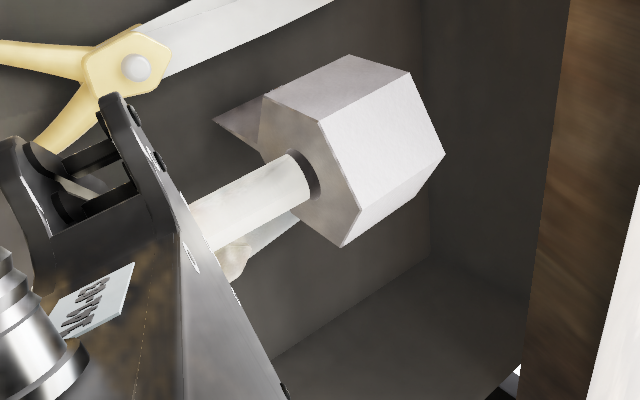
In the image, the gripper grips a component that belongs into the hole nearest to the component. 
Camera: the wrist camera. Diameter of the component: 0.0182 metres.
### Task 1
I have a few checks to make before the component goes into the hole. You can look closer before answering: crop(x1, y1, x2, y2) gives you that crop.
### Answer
crop(160, 130, 380, 350)
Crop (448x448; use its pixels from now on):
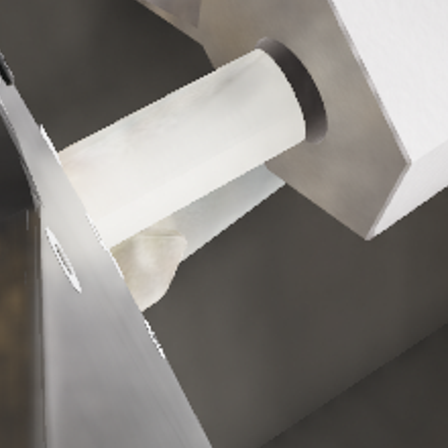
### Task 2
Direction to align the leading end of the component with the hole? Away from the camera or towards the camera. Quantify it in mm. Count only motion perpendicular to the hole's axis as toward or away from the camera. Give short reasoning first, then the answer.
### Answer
Leading end at (280, 94), hole at (289, 91)
Gap along the axis ≈ 1.6 mm
Pushed straight in, it lands at (287, 90)
Its miss has a component of 1.9 px away from the camera
Scale that way ≈ 2.35 px/mm
Offset = 1.9 / 2.35 = 0.8 mm
Answer: 0.8 mm towards
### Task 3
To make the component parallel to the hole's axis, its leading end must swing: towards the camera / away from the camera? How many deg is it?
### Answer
10 degrees away
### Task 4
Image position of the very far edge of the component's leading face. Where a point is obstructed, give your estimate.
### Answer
(269, 101)
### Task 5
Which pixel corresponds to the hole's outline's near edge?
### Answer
(312, 77)
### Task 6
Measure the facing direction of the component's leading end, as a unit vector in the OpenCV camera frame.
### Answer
[0.84, -0.47, 0.27]
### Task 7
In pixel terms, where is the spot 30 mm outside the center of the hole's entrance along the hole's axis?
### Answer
(148, 174)
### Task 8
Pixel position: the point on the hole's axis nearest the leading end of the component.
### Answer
(282, 95)
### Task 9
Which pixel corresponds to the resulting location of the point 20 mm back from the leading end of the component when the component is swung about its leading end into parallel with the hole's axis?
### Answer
(188, 148)
